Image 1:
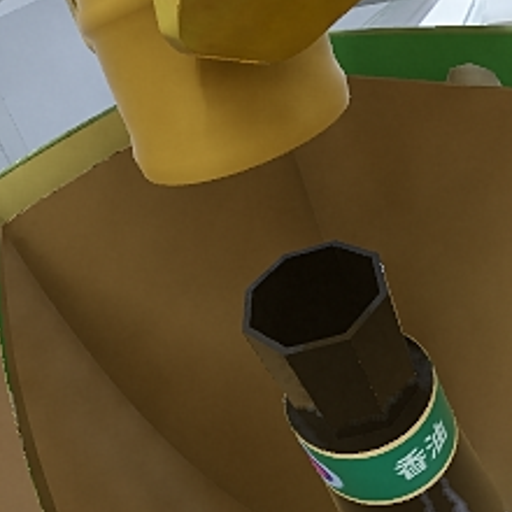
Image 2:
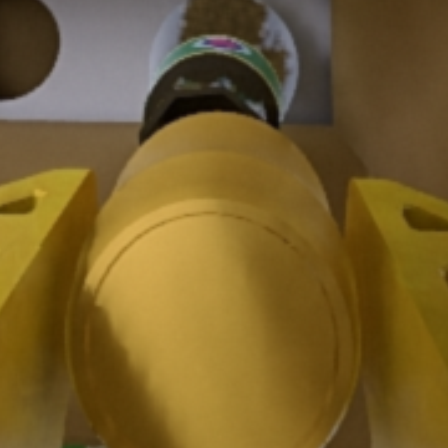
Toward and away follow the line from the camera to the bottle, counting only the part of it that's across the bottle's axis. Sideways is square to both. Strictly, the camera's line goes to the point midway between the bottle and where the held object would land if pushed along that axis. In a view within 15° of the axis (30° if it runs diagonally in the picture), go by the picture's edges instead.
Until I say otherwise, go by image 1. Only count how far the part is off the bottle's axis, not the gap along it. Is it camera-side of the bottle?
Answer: No.
